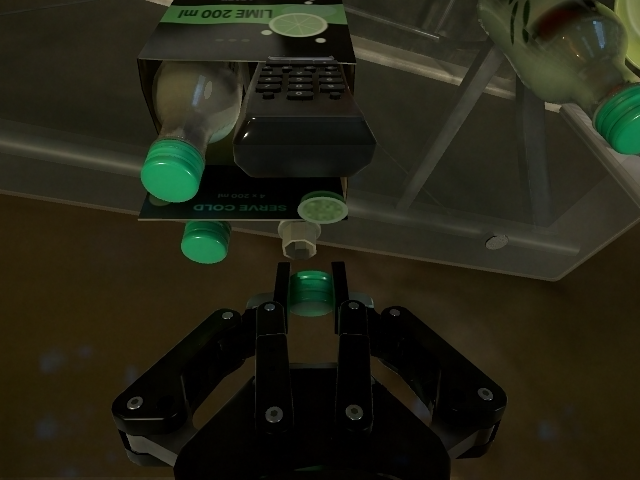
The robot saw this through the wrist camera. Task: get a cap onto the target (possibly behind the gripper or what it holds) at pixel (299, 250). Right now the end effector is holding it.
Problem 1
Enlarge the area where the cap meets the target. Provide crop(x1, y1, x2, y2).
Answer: crop(270, 220, 380, 330)
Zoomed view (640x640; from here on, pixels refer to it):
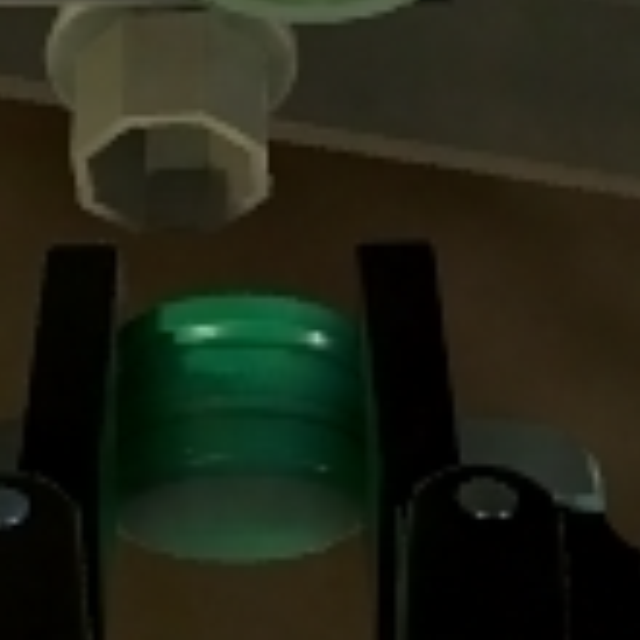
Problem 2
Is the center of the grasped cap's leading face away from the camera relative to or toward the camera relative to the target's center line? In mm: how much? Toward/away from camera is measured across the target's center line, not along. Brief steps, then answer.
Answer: Leading end at (238,352), target at (171,176)
Gap along the axis ≈ 18.6 mm
Pushed straight on, it lands at (235,197)
Its miss has a component of 22.2 px away from the camera
Scale that way ≈ 6.15 px/mm
Offset = 22.2 / 6.15 = 3.6 mm
Answer: 3.6 mm away
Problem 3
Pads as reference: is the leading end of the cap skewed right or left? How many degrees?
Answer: 0 degrees
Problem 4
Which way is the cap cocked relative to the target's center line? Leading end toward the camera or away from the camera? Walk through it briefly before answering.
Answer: If it were straight, the cap would be seen about 56° from end-on
It's seen about 65° from end-on
Its rear end leans 65 - 56 = 9° away from the camera, so its leading end points toward the camera
Answer: toward
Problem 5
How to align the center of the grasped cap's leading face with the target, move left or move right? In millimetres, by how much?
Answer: 6.3 mm left
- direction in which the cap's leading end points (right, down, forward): [-0.02, -0.85, 0.52]
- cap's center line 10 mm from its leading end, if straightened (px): (240,443)
